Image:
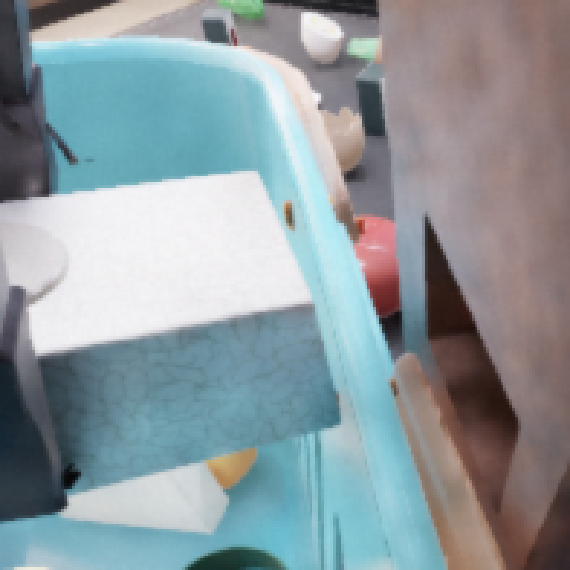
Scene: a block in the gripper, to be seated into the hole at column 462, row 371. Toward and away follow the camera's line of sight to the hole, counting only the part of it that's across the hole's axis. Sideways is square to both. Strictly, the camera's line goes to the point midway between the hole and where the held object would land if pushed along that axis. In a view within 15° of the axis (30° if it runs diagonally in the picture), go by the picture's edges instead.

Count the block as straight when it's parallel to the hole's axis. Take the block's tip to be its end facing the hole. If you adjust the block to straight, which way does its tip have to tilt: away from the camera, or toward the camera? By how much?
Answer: Toward the camera, 4 degrees

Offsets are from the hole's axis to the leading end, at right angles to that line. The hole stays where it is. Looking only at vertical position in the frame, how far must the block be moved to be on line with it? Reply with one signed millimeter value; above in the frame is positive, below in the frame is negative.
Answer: -13.0 mm

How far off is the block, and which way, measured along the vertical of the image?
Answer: 13.0 mm toward the top

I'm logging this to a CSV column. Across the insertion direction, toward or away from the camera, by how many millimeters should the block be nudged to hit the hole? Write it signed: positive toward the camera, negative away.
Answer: 18.7
